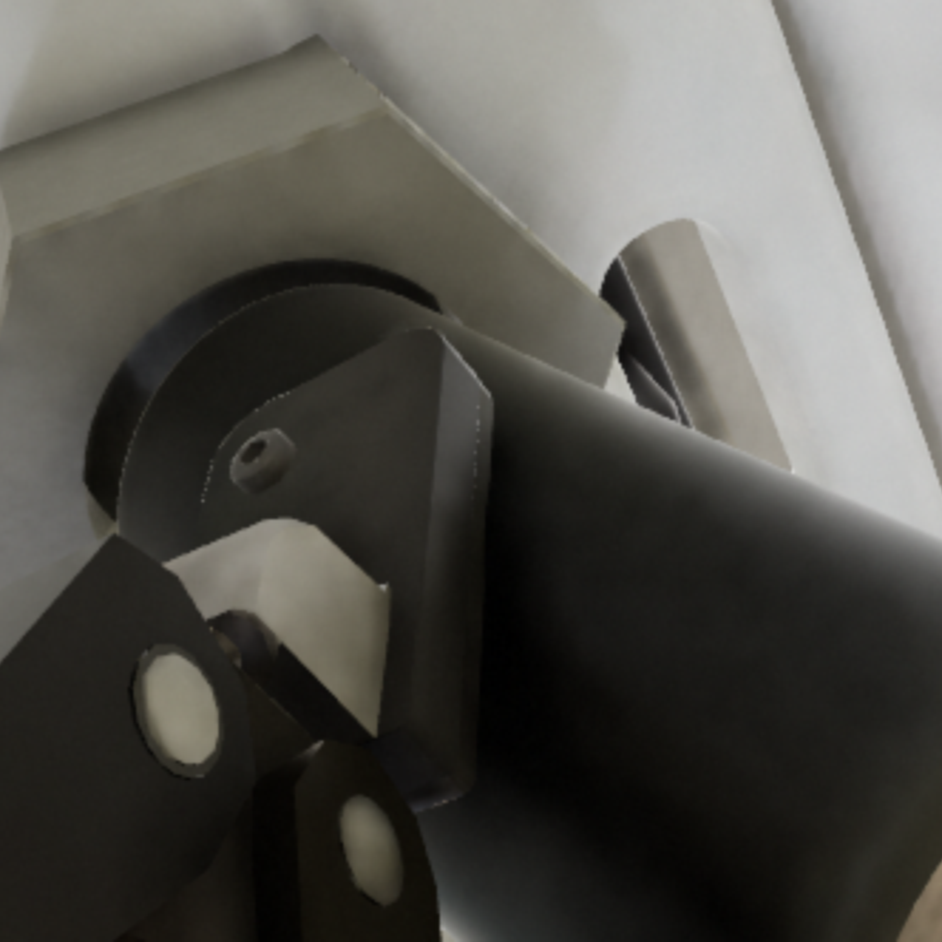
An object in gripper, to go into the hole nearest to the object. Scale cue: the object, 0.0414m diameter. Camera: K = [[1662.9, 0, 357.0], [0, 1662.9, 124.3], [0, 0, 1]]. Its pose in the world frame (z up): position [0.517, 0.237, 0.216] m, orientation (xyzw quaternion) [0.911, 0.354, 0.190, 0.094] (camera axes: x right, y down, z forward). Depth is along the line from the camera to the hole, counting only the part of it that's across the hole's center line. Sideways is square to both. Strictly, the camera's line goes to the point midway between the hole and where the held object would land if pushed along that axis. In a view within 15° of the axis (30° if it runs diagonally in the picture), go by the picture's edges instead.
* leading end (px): [310, 483]
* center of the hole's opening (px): [295, 454]
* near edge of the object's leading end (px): [219, 314]
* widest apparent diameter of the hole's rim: 426 px
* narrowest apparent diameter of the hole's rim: 358 px
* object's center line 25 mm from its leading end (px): [428, 570]
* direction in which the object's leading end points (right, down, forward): [-0.43, -0.11, 0.89]
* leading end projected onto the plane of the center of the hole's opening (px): [294, 451]
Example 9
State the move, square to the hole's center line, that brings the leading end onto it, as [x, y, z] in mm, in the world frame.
[0.3, -0.2, 0.0]
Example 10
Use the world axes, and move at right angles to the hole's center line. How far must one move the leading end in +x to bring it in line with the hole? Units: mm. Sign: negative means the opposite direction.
0.3
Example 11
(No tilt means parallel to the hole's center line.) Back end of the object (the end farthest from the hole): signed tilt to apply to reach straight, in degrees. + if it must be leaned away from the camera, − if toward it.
6°
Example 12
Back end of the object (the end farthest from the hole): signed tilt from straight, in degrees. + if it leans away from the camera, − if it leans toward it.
-6°
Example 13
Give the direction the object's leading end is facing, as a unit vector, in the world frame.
[0.01, -0.25, -0.97]
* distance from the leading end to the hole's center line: 0.4 mm
